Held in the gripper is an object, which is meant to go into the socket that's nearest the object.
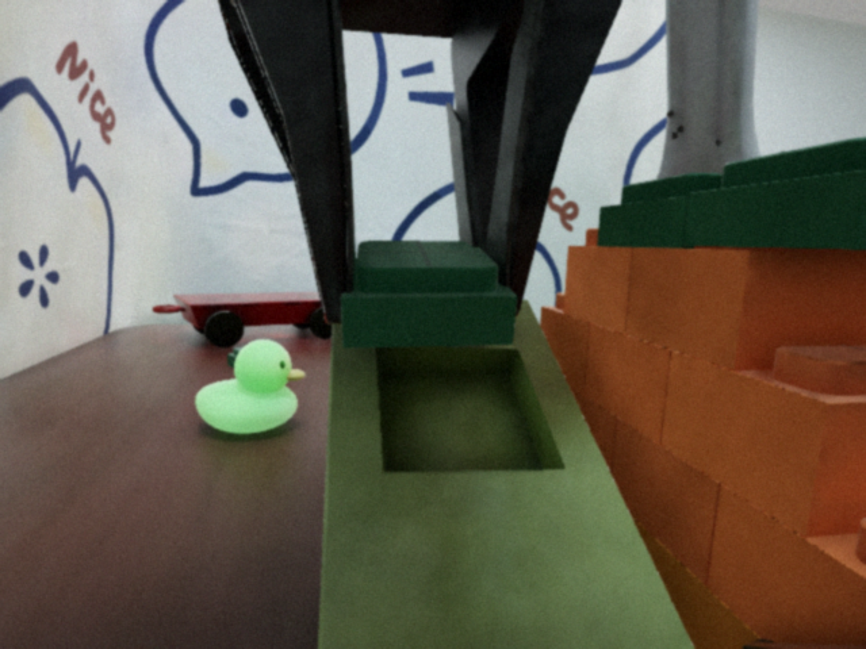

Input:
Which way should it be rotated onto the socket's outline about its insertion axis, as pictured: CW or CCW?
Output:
CCW
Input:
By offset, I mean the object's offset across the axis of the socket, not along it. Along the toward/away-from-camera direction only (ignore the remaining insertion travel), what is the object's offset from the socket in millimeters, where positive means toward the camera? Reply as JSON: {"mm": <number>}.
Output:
{"mm": -9.5}
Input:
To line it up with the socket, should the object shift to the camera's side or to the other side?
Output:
the camera's side
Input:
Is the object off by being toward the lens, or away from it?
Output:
Away from the lens, 9.5 mm.
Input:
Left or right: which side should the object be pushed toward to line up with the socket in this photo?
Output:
right
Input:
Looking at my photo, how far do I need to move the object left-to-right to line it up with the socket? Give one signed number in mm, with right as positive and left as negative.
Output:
+12.0 mm
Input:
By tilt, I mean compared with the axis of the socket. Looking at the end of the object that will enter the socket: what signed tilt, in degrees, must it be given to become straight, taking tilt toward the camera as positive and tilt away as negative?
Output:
-16°
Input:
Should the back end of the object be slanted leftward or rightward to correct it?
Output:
It should be slanted rightward.
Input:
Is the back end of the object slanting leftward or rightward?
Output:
It slants leftward.
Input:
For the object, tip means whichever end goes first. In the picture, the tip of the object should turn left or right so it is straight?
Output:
left
